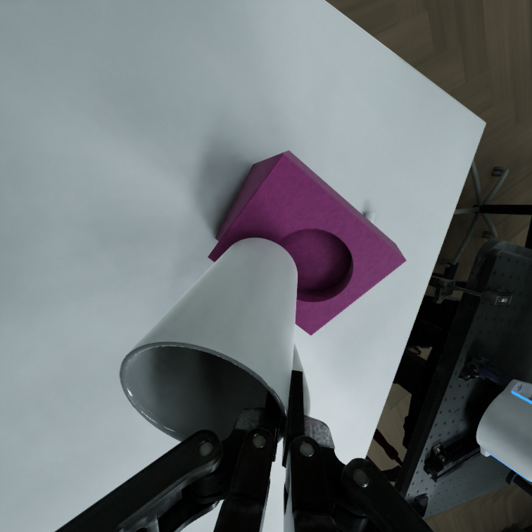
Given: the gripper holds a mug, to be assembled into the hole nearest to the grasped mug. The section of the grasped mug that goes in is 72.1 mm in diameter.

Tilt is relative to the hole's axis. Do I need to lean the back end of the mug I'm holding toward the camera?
Yes.
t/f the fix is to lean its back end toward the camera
true
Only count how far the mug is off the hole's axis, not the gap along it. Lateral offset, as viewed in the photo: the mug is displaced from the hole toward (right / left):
Left
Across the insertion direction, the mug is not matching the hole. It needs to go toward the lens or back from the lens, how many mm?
Toward the lens, 15.6 mm.
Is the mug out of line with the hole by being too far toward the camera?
No
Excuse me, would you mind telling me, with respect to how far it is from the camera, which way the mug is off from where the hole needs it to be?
Too far from the camera
